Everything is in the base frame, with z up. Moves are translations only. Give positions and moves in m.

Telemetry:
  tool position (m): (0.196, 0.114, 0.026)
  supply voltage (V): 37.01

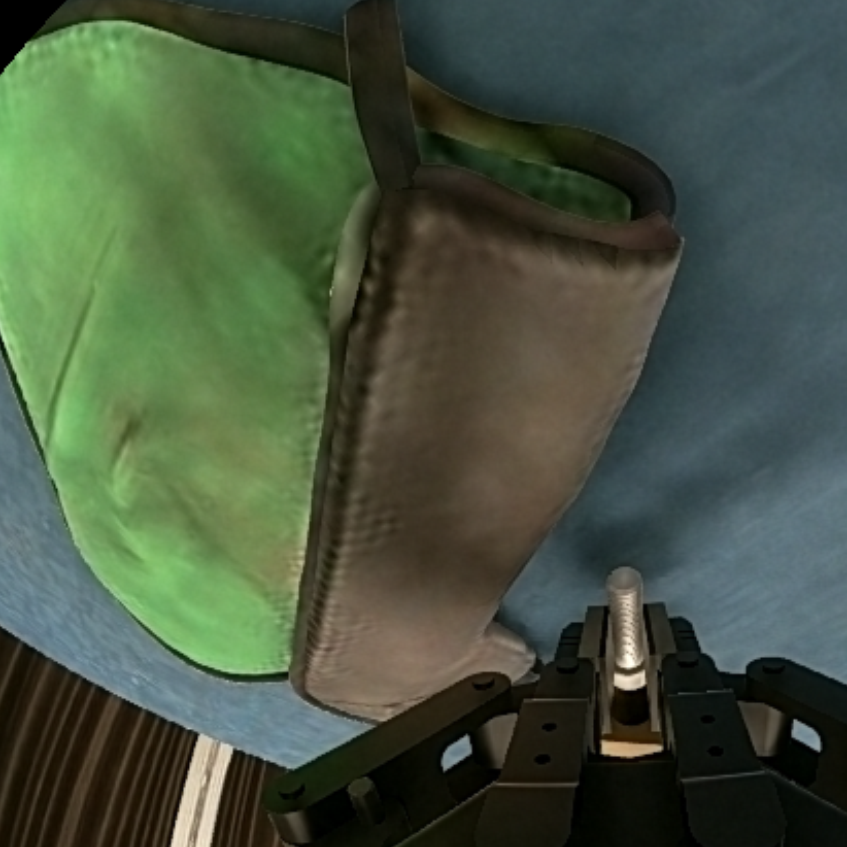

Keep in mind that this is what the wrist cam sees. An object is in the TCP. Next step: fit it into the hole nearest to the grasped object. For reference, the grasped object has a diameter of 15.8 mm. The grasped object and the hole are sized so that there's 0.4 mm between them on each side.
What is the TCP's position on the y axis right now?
0.114

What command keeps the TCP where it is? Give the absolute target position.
(0.196, 0.114, 0.026)
